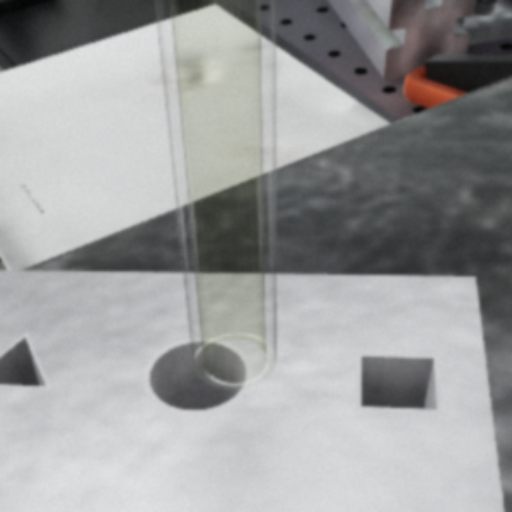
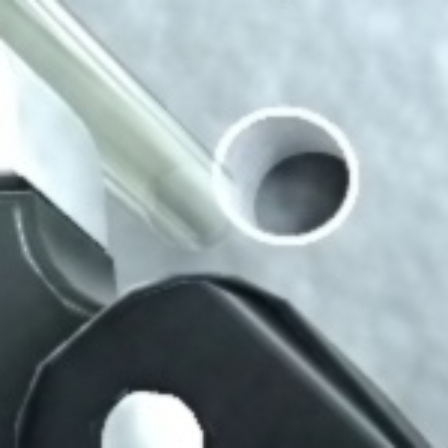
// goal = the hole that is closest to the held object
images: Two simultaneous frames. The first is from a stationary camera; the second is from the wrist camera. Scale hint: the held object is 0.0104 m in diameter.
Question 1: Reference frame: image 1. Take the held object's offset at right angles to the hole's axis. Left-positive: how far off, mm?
-5.0 mm
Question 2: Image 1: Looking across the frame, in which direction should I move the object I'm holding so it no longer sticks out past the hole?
To the left.
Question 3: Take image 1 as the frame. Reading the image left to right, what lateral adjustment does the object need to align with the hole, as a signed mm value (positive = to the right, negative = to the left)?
-5.0 mm
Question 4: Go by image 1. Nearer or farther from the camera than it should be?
nearer
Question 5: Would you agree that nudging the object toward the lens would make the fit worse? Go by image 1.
Yes
